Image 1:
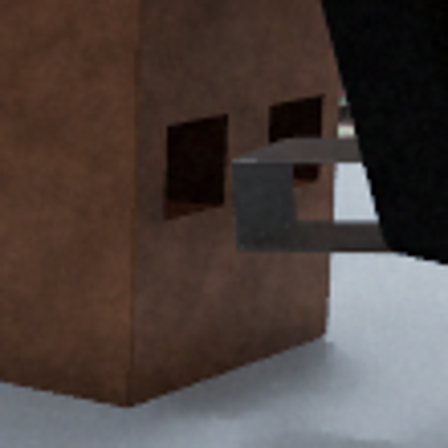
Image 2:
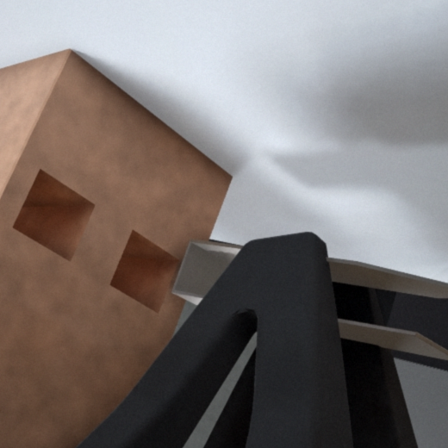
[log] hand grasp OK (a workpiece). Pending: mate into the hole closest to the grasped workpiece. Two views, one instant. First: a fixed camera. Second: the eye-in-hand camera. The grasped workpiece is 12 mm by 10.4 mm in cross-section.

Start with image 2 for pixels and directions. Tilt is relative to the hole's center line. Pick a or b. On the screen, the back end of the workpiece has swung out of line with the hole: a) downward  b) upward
a

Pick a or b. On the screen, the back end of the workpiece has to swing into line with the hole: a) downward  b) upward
b

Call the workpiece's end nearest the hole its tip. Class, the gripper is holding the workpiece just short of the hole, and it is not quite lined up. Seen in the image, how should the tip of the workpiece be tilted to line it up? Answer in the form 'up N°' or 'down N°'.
down 4°

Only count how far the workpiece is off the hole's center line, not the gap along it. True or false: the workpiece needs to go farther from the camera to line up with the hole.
False

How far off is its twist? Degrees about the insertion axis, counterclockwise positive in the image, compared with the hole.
+5

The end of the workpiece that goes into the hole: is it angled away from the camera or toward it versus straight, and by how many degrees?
Away from the camera, 2°

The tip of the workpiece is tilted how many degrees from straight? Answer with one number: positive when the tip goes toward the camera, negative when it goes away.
-2°

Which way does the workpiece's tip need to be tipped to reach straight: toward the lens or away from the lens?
Toward the lens, by 2°.

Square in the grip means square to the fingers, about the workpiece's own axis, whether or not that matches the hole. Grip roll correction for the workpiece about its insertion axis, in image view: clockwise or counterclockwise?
clockwise

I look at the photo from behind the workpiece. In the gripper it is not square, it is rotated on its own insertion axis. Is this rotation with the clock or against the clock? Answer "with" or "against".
against
